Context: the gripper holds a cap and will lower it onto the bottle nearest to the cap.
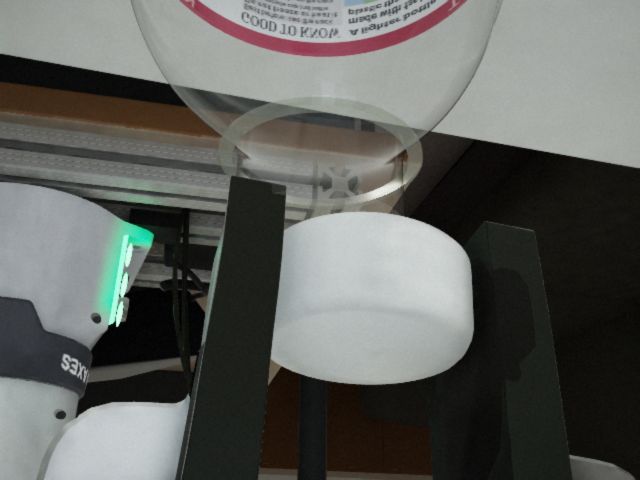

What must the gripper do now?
Swing the cap's tail end 8 degrees away from the camera, pivoting on its leading end. Shift the cap 6.0 mm left and 5.5 mm towards the camera. Then push it straight on.
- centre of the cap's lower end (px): [363, 270]
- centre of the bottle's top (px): [318, 230]
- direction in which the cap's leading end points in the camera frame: [0.06, -0.84, 0.54]
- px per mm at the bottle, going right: 7.7
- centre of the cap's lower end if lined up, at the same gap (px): [317, 254]
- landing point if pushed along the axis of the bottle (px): [363, 247]
